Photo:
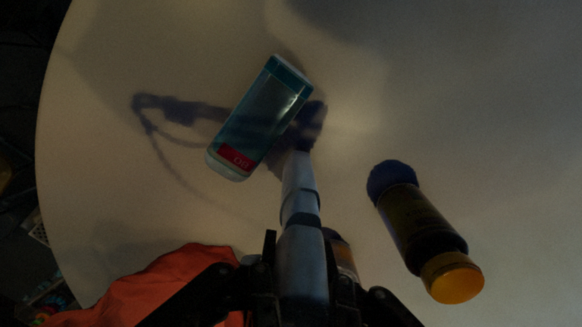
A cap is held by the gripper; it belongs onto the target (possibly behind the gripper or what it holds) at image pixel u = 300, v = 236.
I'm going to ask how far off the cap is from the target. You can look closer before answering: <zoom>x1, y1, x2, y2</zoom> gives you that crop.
<zoom>210, 137, 400, 327</zoom>
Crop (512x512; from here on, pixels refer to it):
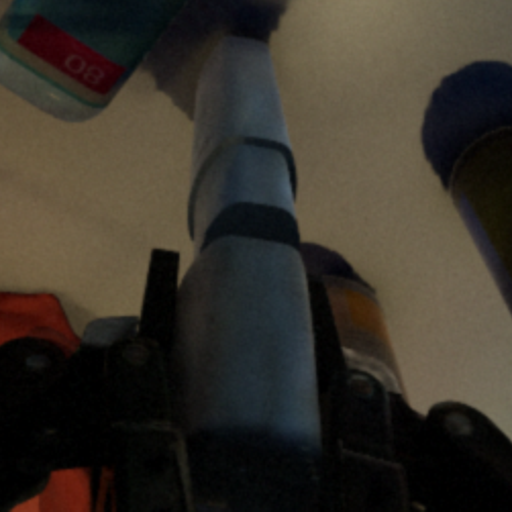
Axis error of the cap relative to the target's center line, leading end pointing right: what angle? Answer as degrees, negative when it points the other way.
3
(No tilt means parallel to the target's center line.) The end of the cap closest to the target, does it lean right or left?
It leans right.
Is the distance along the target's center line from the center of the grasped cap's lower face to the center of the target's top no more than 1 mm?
No
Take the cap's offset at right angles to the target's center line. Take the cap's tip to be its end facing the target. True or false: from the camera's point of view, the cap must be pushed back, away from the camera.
False
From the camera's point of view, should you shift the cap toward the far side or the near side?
The near side
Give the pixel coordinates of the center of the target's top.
[245, 268]
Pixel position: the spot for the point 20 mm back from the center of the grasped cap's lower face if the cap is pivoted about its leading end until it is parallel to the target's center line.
[241, 376]
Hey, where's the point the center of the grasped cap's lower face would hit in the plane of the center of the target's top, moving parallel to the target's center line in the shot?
[237, 273]
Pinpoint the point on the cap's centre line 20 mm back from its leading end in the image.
[237, 382]
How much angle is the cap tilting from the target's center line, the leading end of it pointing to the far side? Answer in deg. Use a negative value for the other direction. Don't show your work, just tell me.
-5
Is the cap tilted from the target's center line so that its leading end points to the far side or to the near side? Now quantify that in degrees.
5° to the near side
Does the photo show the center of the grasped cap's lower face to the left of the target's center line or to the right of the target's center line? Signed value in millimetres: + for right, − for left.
-2.1
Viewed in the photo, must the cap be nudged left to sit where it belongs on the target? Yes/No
No
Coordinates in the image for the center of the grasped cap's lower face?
[238, 307]
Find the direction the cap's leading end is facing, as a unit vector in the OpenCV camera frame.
[0.04, -0.50, 0.86]
